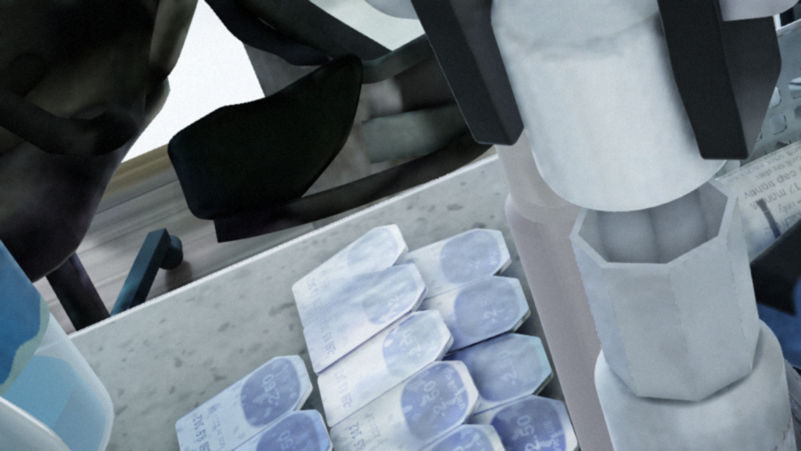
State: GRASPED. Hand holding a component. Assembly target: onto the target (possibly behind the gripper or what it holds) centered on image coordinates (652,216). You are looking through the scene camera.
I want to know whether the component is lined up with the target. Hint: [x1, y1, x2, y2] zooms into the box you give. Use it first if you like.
[351, 0, 801, 450]
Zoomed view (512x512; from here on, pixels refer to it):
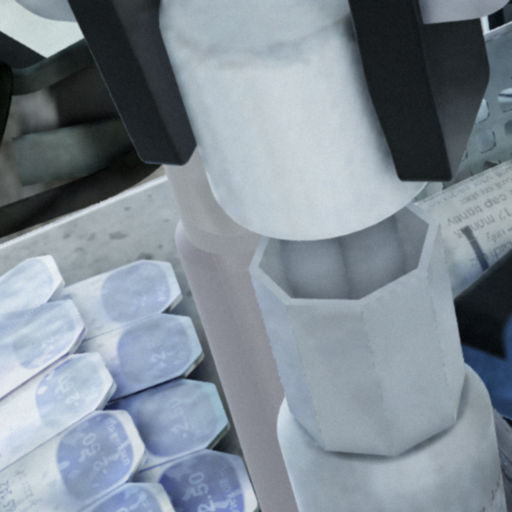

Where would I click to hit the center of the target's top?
(342, 245)

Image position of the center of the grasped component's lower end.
(325, 162)

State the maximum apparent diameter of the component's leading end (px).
234 px

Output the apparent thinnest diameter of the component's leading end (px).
153 px

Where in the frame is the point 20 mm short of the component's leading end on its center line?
(297, 59)

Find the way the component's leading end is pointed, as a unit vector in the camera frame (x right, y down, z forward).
[0.34, 0.66, 0.67]

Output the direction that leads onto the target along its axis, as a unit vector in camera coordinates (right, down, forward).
[0.30, 0.76, 0.57]

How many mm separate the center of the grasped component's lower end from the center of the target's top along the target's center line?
12.2 mm

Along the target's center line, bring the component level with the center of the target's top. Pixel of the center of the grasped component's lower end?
(340, 225)

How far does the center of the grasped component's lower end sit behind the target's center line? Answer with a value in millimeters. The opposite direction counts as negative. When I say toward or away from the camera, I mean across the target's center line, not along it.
5.0

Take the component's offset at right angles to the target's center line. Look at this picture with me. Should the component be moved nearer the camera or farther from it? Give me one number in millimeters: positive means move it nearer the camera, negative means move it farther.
+5.0 mm

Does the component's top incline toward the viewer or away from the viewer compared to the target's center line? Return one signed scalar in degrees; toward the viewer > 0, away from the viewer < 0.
8

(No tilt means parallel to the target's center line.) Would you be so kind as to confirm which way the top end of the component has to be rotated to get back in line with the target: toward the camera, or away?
Away

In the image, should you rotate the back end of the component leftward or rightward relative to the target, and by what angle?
Rightward, 2°

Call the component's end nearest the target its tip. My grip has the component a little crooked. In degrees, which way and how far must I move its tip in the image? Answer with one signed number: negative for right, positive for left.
2°
